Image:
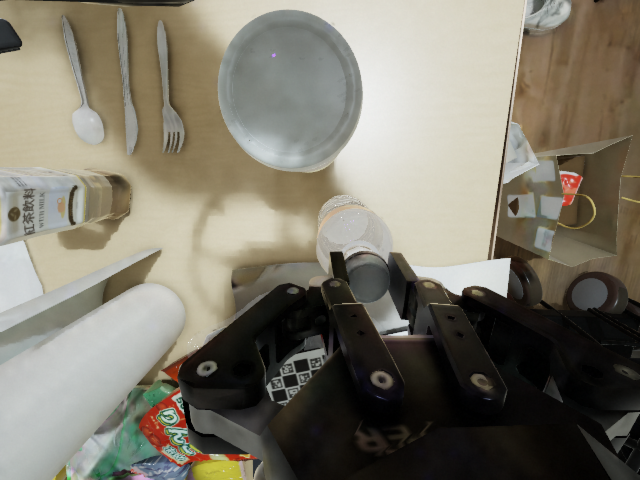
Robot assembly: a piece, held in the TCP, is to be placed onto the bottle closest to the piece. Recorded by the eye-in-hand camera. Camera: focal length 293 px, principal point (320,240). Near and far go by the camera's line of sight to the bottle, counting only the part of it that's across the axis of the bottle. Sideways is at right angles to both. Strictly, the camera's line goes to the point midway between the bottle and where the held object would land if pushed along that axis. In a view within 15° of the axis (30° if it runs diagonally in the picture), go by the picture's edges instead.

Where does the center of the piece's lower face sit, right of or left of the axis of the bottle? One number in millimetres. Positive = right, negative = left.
-0.3

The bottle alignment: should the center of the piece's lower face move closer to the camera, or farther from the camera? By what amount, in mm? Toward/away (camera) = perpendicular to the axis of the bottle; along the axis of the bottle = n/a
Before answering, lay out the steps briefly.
Leading end at (363,274), bottle at (360,265)
Gap along the axis ≈ 30.5 mm
Pushed straight on, it lands at (357,259)
Its miss has a component of 7.0 px closer to the camera
Scale that way ≈ 1.38 px/mm
Offset = 7.0 / 1.38 = 5.1 mm
Answer: 5.1 mm farther
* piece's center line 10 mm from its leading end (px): (366,282)
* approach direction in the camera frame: [0.01, -0.23, 0.97]
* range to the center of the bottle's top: 20.5 cm
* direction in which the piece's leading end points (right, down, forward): [-0.02, -0.32, 0.95]
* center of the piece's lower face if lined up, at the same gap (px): (367,281)
